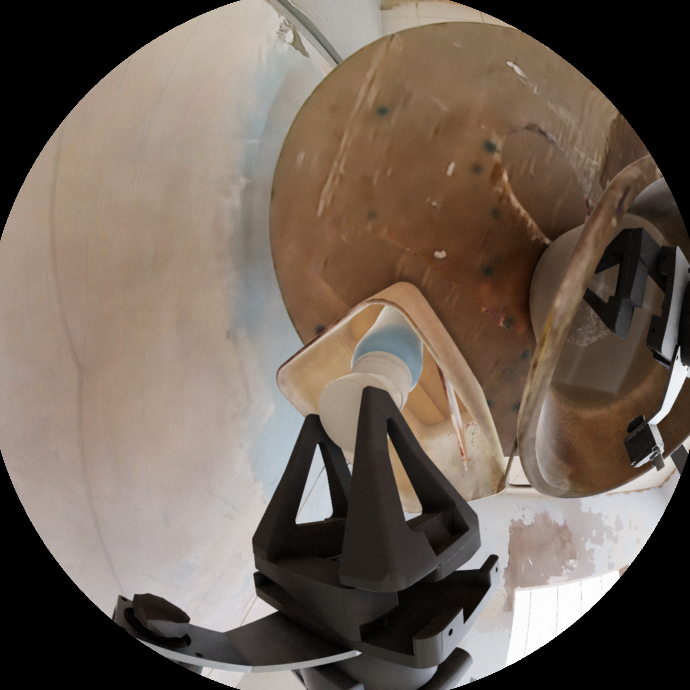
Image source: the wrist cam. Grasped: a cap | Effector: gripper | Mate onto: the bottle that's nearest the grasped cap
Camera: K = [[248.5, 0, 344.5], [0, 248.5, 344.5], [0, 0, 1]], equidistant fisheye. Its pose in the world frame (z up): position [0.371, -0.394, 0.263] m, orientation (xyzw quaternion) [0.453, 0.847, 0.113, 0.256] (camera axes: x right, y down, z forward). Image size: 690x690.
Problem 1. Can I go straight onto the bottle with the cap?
Not yet. Swing the cap's tail end 20° right and 10° away from the camera, pivoting on its leading end. Shift the cap 3 mm right and 2 mm toward the camera. Then guide it straight on.

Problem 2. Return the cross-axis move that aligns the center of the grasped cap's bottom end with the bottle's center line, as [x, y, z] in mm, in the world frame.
[-3.1, 2.1, 0.0]

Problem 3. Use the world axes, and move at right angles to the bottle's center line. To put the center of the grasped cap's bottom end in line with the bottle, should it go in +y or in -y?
+y

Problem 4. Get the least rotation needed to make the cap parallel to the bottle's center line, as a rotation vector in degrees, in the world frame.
[-22, 4, 0]
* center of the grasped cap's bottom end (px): [363, 409]
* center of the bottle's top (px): [373, 398]
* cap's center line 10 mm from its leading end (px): [352, 416]
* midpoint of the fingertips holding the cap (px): [343, 403]
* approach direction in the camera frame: [0.33, -0.42, 0.84]
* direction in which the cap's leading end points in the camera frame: [0.58, -0.13, 0.80]
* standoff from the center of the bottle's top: 9 mm
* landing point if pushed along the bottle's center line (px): [367, 399]
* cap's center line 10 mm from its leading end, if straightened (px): [357, 421]
